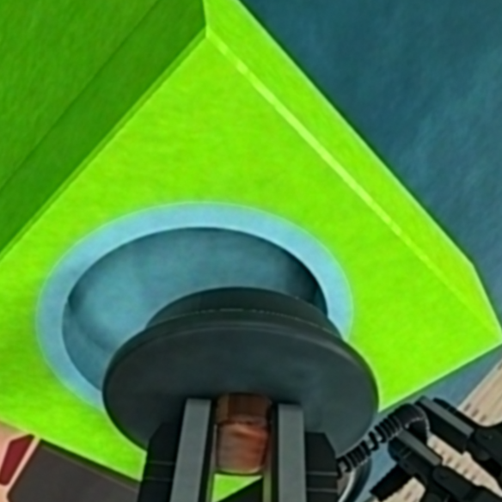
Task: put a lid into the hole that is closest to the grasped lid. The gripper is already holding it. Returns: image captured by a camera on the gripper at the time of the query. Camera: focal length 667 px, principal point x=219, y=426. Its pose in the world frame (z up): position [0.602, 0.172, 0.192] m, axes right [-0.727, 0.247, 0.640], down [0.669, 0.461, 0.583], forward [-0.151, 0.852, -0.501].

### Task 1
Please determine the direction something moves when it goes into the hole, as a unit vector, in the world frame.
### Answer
[-0.57, 0.11, -0.81]

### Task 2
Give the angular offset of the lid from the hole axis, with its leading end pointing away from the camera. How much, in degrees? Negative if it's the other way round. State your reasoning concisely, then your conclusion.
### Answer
Leading end at x=241, y=358
20 mm back along its center line: x=237, y=429
If it were straight, that would be at x=250, y=425
The difference has a component of 3.5 px farther from the camera
At about 2.64 px/mm, that's 3.5 / 2.64 = 1.3 mm
Its tail end leans asin(1.3 / 20) = 4° that way, so its leading end points closer to the camera
Answer: -4

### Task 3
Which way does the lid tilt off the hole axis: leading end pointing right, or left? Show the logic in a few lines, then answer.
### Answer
Leading end at x=241, y=358
20 mm back along its center line: x=237, y=429
If it were straight, that would be at x=250, y=425
The difference has a component of 12.7 px left
At about 4.51 px/mm, that's 12.7 / 4.51 = 2.8 mm
Its tail end leans asin(2.8 / 20) = 8° that way, so its leading end points right
Answer: right

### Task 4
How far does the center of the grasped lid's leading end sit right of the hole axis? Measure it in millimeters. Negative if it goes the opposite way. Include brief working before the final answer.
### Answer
Leading end at x=241, y=358, hole at x=196, y=336
Gap along the axis ≈ 5.0 mm
Pushed straight in, it lands at x=239, y=342
Its miss has a component of 42.5 px right
Scale that way ≈ 4.15 px/mm
Offset = 42.5 / 4.15 = 10.2 mm
Answer: +10.2

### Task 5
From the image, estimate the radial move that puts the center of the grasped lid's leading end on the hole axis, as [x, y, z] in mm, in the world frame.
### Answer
[7.3, -5.5, -5.9]

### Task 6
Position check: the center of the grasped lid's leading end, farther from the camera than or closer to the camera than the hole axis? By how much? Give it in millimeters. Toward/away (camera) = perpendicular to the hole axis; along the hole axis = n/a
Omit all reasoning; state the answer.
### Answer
farther, 3.6 mm
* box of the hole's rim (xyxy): [61, 227, 327, 415]
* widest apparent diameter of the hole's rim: 266 px
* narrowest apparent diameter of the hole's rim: 189 px
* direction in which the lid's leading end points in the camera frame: [0.06, -0.85, 0.53]
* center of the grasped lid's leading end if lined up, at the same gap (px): x=197, y=352
